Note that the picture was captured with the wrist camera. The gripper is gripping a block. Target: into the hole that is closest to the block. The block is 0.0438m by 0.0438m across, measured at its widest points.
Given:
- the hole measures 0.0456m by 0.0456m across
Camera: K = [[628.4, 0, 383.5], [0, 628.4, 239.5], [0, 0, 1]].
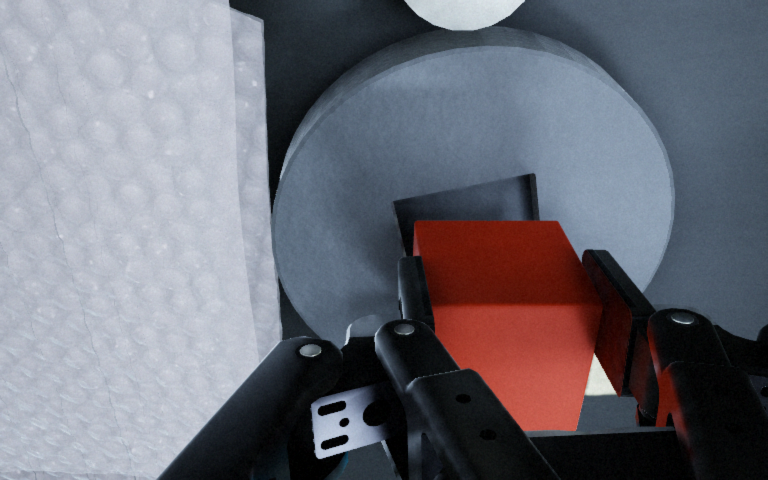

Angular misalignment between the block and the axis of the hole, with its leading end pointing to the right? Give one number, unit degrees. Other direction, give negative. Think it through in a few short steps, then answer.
Leading end at x=480, y=279
30 mm back along its center line: x=497, y=339
If it were straight, that would be at x=496, y=345
The difference has a component of 2.0 px to the right
At about 3.62 px/mm, that's 2.0 / 3.62 = 0.6 mm
Its tail end leans asin(0.6 / 30) = 1° that way, so its leading end points to the left
Answer: -1
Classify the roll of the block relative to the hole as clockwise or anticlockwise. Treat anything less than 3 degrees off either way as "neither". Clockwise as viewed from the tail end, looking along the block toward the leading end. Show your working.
Across its leading end, its midline runs from x=411, y=280 to x=548, y=279
Matched to the hole, that would run from x=412, y=292 to x=548, y=266
So it's rolled about 13° clockwise
Answer: clockwise
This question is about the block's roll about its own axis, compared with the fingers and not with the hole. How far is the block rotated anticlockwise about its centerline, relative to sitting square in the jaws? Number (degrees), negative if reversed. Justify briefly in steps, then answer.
Across its leading end, its midline runs from x=411, y=280 to x=548, y=279
Square in the fingers, that would run from x=411, y=282 to x=548, y=277
So it's rolled about 2° clockwise
Answer: -2
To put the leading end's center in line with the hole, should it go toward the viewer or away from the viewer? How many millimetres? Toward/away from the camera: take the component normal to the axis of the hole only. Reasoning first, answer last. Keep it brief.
Leading end at x=480, y=279, hole at x=471, y=246
Gap along the axis ≈ 11.9 mm
Pushed straight in, it lands at x=474, y=258
Its miss has a component of 12.4 px away from the viewer
Scale that way ≈ 2.43 px/mm
Offset = 12.4 / 2.43 = 5.1 mm
Answer: toward, 5.1 mm
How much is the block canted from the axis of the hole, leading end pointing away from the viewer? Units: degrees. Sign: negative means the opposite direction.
4
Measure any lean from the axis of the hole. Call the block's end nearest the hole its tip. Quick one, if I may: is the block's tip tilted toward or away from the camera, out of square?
Away
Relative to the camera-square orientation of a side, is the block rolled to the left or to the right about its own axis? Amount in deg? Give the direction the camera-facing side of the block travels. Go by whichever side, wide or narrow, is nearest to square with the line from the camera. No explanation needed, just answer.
right, 18 degrees
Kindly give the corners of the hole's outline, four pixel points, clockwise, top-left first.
x=390, y=201, x=535, y=172, x=545, y=286, x=416, y=310
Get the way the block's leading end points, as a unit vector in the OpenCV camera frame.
[-0.03, -0.50, 0.86]
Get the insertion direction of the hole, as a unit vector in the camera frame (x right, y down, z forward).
[-0.03, -0.56, 0.83]
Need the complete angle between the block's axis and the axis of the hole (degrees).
4 degrees
